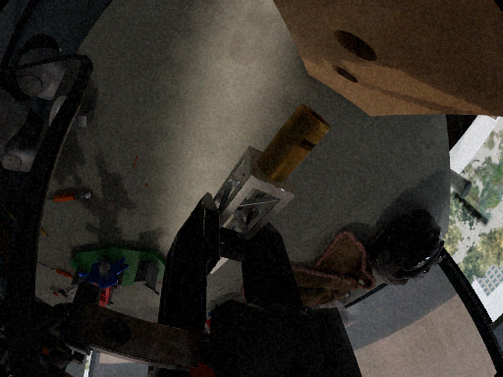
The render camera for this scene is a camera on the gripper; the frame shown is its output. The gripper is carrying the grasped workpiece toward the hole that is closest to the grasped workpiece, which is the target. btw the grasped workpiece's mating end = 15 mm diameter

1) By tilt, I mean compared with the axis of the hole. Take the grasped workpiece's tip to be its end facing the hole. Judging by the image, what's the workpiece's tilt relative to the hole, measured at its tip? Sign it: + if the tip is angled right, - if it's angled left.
6°
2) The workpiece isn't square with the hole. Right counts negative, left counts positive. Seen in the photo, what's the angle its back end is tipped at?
6°
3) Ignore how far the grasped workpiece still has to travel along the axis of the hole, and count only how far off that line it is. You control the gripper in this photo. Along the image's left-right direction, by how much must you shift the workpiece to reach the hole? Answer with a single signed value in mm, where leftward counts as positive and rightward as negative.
+1.6 mm
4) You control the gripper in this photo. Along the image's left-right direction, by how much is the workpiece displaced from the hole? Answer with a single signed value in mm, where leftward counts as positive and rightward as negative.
-1.6 mm
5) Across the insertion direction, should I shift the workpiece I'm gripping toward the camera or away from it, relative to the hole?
I should shift it toward the camera.
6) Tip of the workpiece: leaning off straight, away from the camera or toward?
Toward
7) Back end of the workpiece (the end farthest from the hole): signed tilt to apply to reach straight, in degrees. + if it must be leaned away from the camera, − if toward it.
-8°
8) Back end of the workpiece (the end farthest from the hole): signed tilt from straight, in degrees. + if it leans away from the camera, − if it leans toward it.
8°
